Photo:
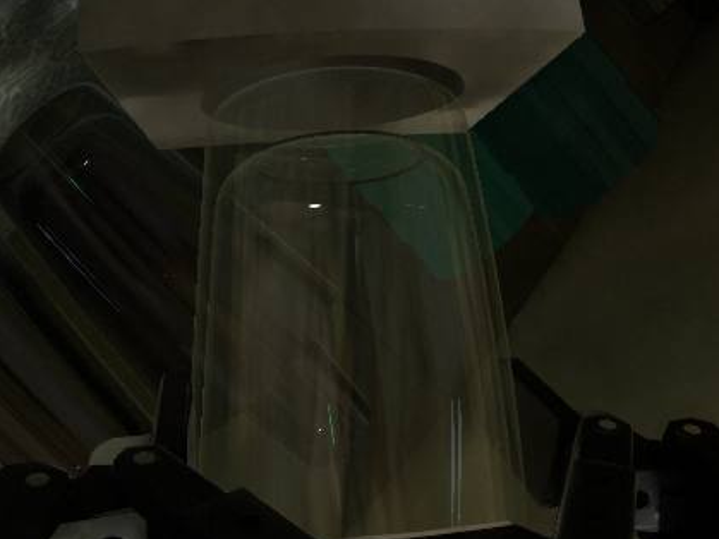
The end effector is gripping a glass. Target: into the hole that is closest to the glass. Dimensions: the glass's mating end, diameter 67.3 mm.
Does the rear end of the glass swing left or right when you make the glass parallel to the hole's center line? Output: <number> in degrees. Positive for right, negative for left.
0
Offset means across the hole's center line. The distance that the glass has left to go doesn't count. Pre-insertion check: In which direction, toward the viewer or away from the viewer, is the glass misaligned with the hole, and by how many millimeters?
Toward the viewer, 4.9 mm
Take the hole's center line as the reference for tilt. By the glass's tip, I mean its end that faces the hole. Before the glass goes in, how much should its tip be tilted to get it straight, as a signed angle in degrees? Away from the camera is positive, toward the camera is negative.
-7°
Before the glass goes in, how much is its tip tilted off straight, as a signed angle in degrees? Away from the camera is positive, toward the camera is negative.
+7°
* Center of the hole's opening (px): [332, 99]
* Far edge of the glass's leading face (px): [337, 151]
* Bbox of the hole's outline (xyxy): [200, 54, 464, 130]
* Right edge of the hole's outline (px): [463, 91]
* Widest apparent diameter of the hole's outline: 266 px
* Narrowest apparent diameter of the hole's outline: 73 px
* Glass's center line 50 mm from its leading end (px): [348, 316]
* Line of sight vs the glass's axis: 69 degrees
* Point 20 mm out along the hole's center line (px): [339, 175]
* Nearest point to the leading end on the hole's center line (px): [334, 118]
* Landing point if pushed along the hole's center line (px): [332, 94]
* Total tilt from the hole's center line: 7 degrees
